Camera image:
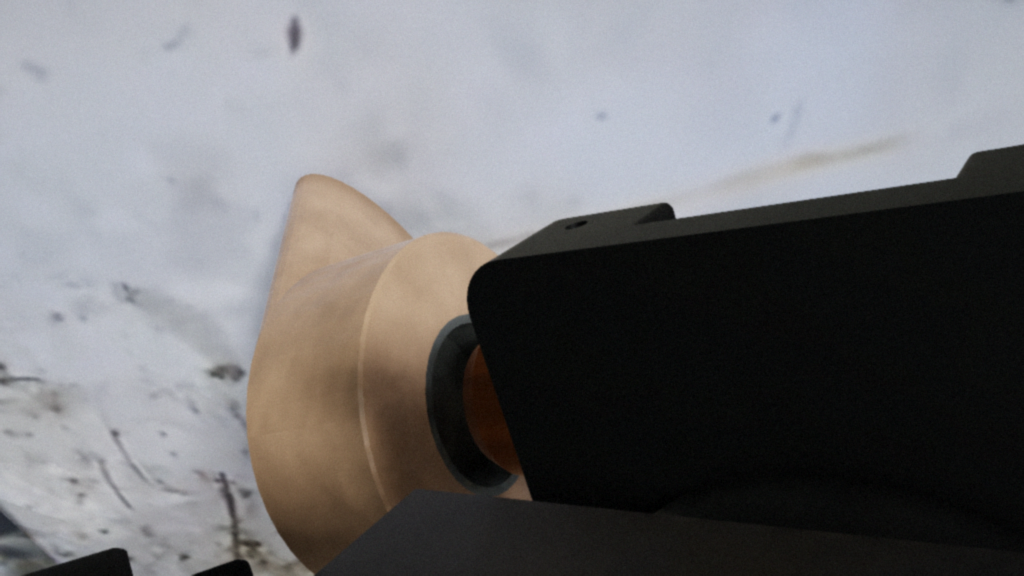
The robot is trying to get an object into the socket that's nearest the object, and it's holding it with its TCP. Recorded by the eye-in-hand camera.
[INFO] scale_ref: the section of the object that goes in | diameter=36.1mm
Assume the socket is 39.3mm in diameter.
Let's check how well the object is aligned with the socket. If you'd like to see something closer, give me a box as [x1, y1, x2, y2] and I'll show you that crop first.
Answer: [390, 280, 660, 550]
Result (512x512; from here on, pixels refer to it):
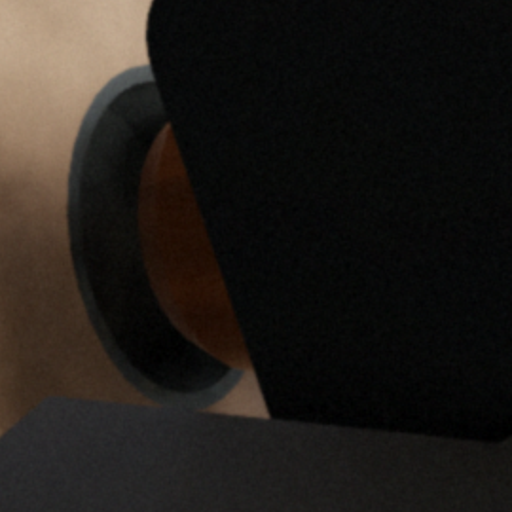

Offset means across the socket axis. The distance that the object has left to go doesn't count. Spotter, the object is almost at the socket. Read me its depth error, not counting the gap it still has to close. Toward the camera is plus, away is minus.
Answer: -4 mm

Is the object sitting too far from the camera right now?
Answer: Yes
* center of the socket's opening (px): (176, 234)
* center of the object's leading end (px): (209, 229)
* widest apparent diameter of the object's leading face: 253 px
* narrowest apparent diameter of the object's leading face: 141 px
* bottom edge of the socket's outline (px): (202, 390)
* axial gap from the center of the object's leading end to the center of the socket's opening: 3 mm
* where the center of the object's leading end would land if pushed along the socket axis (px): (193, 232)
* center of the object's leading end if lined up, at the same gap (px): (192, 231)
